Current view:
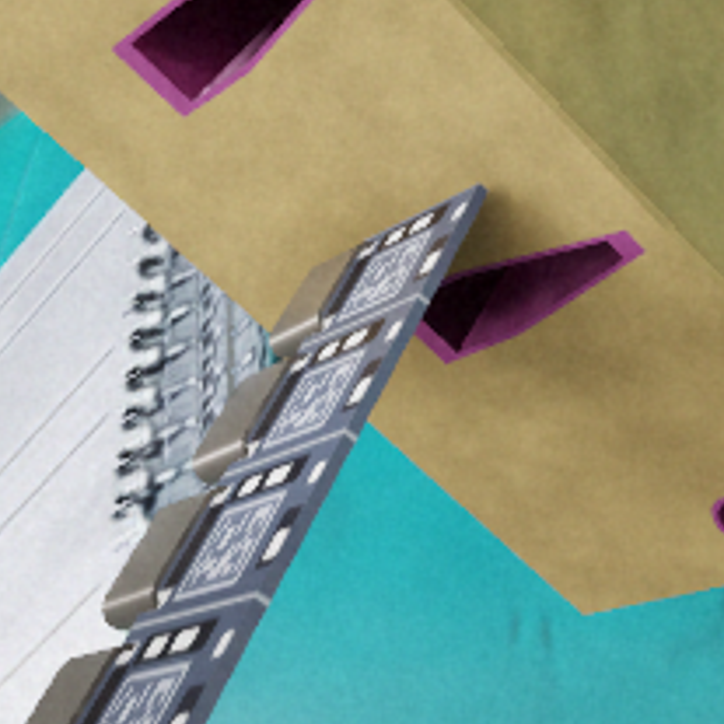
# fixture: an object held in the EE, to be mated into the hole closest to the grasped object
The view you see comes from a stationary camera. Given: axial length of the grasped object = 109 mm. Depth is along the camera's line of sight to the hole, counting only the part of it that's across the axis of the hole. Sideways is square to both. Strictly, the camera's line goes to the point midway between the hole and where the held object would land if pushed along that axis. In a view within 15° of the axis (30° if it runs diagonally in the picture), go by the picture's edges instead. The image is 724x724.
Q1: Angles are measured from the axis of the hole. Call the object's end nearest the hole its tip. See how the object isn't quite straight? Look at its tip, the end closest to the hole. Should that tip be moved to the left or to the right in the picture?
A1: Right
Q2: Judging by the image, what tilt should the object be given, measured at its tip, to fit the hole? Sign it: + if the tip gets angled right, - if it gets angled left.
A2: 4°
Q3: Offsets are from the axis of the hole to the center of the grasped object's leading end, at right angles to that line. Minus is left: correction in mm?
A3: 10.2 mm
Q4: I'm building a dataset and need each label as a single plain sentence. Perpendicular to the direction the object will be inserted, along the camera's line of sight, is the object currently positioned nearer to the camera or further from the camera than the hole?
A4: It is positioned nearer to the camera.
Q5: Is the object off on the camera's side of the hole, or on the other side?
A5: the camera's side
